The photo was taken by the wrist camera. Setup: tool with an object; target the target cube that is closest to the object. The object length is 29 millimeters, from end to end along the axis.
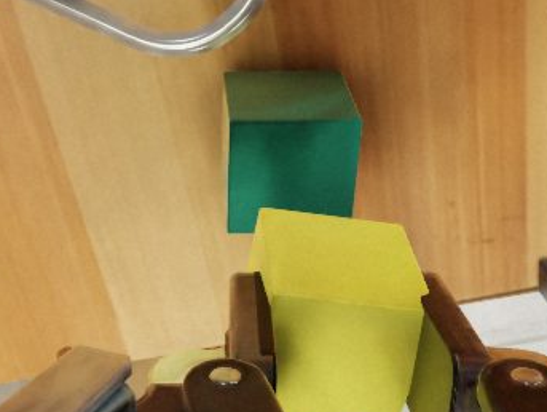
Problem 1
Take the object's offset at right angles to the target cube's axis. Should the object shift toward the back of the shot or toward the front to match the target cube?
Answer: Toward the front

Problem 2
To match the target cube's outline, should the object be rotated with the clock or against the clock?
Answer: against

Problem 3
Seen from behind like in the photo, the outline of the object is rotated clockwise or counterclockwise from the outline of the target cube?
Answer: clockwise

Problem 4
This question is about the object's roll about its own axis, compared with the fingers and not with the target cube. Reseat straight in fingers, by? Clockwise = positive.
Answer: -8°

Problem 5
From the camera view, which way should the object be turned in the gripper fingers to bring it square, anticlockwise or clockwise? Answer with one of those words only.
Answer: anticlockwise

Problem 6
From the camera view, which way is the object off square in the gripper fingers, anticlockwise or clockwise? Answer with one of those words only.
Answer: clockwise
